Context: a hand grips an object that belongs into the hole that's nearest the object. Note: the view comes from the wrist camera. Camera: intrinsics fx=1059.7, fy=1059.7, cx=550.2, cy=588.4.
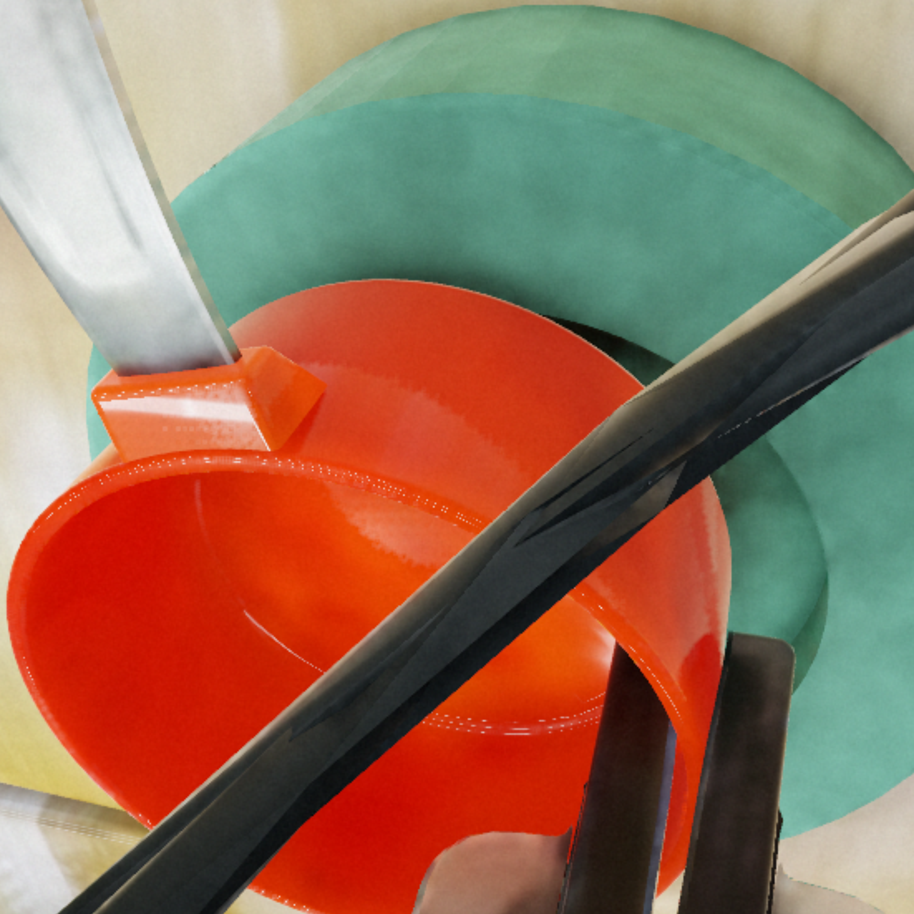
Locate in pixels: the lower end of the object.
(446, 539)

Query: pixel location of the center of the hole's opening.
(521, 583)

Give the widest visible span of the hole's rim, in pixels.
606 px

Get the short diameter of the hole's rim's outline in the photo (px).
443 px

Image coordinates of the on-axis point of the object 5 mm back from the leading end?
(434, 564)

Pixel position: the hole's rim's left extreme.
(242, 465)

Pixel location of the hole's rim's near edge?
(634, 342)

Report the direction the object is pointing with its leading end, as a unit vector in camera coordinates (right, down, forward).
[0.22, -0.66, 0.72]

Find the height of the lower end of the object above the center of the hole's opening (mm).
2.0 mm

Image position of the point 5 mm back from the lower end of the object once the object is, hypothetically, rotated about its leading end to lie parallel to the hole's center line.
(434, 564)

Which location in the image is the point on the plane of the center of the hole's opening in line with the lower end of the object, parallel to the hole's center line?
(451, 529)

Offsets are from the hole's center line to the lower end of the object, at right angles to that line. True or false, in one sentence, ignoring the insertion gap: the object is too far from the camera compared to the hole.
False, it is not too far from the camera.

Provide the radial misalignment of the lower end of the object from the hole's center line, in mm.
11.6 mm
